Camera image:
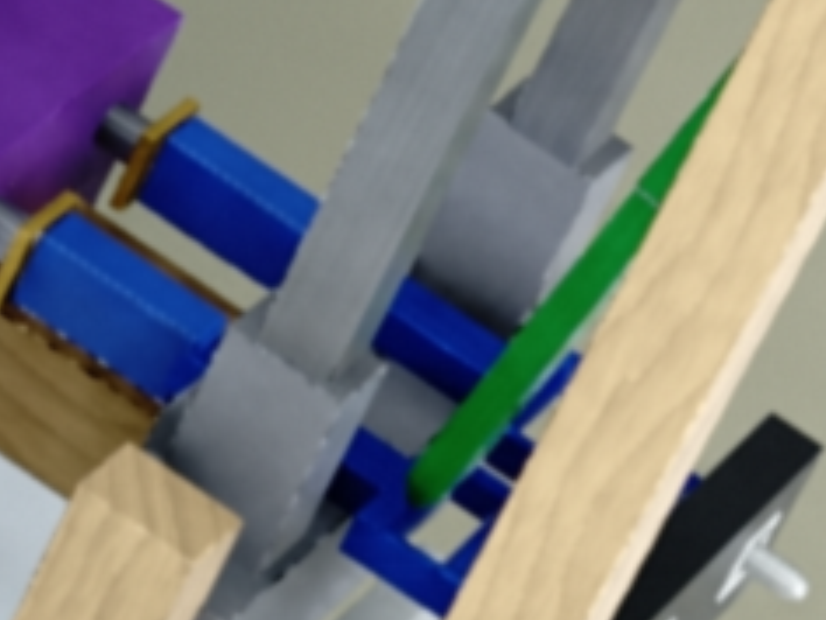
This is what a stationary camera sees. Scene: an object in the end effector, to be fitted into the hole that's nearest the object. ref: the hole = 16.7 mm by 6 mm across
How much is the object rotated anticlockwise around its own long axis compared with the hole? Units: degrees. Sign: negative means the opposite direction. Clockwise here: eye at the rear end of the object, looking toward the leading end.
+1

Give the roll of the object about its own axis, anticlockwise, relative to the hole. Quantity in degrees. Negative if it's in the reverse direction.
+1

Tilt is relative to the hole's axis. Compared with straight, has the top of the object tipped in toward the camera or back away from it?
It has tipped 2 degrees in toward the camera.

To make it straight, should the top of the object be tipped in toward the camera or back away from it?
It should be tipped 2 degrees back away from the camera.

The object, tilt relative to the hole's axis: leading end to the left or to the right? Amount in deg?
9° left

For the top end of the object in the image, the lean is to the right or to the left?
right

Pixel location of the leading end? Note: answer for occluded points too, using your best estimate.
(427, 488)

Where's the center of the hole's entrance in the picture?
(454, 512)

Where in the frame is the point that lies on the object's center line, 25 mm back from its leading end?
(536, 352)

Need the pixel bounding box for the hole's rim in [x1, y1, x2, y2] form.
[394, 464, 512, 562]

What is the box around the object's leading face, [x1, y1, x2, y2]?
[397, 461, 456, 516]

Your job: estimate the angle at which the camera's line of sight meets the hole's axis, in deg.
54

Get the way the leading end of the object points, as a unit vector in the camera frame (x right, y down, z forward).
[-0.55, 0.62, 0.57]

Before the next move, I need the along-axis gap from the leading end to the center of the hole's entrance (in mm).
2

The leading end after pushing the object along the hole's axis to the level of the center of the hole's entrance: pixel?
(422, 498)

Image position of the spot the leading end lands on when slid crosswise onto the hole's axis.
(458, 503)
